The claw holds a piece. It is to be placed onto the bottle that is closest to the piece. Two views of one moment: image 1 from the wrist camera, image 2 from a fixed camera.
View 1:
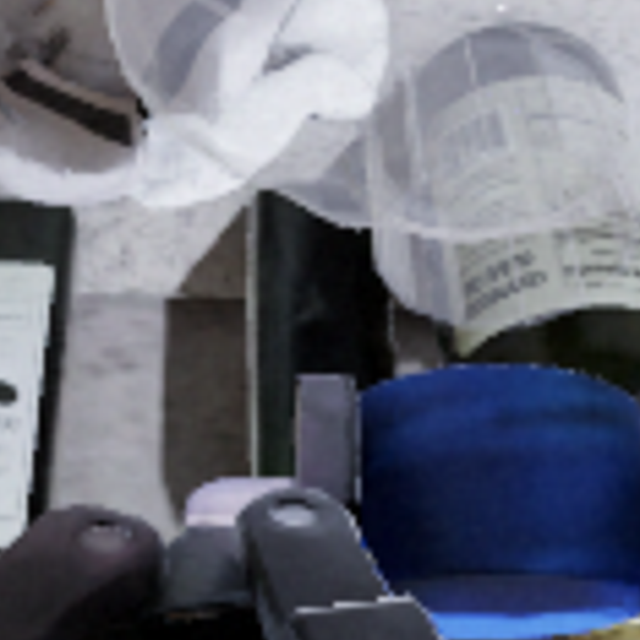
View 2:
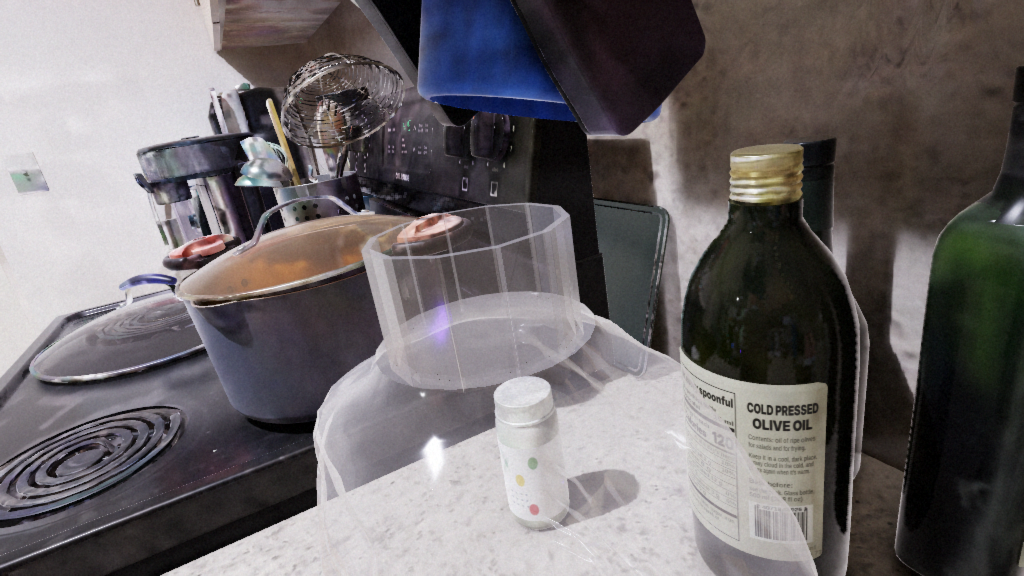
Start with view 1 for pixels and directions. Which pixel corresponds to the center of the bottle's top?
[510, 244]
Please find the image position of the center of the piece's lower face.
[489, 421]
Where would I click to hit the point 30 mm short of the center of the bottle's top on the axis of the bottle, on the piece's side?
[543, 428]
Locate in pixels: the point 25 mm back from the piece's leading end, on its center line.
[491, 601]
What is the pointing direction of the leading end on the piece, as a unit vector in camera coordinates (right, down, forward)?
[0.05, -0.93, 0.35]
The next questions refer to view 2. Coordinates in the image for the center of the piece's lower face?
[537, 111]
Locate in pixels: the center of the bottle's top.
[465, 227]
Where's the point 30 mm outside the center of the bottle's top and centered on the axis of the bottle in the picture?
[431, 42]
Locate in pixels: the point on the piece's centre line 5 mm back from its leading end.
[540, 81]
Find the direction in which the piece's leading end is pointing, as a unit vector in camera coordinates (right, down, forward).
[-0.10, 0.96, 0.24]
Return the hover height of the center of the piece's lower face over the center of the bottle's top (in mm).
17.1 mm
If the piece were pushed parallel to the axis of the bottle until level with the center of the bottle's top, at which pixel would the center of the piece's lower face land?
[549, 206]
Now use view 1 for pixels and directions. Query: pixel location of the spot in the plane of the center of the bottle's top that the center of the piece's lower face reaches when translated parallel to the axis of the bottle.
[475, 323]
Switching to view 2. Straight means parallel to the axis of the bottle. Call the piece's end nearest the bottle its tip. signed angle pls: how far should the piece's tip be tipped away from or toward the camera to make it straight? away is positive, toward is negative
+5°
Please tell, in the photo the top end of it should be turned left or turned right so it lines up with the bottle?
left
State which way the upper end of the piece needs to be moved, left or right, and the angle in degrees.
Left, 14 degrees
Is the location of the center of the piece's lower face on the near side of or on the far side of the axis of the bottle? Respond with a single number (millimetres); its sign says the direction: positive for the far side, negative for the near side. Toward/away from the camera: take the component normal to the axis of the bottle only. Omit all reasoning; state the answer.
6.6
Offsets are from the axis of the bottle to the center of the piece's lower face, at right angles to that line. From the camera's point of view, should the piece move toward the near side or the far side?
Toward the near side.
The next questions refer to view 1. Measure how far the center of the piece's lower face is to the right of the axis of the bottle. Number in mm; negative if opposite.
-6.6
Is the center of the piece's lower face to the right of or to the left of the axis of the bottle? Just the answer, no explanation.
left
